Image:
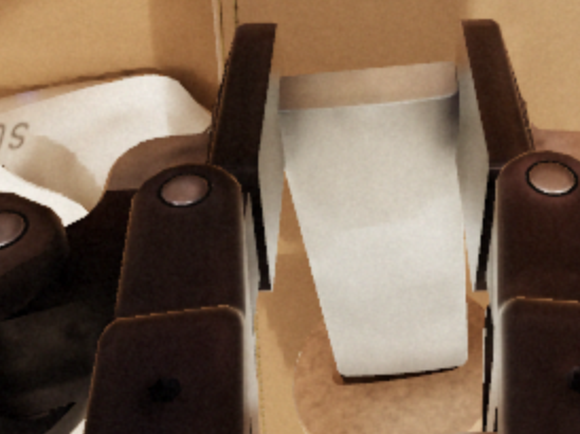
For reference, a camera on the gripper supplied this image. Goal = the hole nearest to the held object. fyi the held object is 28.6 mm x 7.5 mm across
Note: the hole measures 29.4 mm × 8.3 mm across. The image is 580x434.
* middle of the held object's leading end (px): [402, 357]
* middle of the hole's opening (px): [396, 363]
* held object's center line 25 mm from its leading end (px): [394, 301]
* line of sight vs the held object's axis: 25.1 deg
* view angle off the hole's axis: 37.2 deg
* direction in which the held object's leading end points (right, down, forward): [0.07, 0.72, 0.69]
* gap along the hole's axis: 5 mm
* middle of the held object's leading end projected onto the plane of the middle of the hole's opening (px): [406, 370]
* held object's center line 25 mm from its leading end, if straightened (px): [378, 282]
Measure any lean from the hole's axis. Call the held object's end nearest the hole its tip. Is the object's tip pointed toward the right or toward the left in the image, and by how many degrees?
Toward the left, 4.0°
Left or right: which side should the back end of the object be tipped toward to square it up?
Left
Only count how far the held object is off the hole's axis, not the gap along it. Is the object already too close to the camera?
Yes
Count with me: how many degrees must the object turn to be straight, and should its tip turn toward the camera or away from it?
12.7 degrees, toward the camera.
